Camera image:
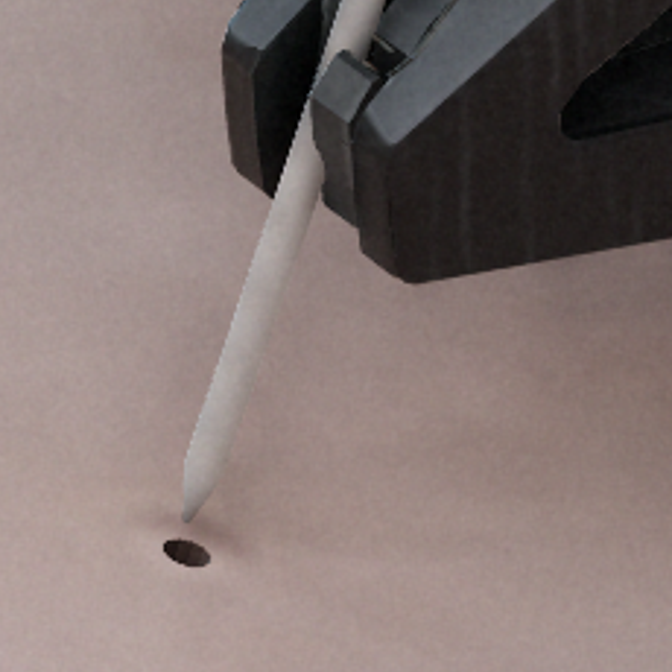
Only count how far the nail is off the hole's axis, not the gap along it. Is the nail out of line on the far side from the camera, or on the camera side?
On the far side from the camera, 2.2 mm.

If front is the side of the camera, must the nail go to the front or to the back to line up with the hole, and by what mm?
To the front, 2.2 mm.

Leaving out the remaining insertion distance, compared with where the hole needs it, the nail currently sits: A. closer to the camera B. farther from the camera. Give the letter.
B
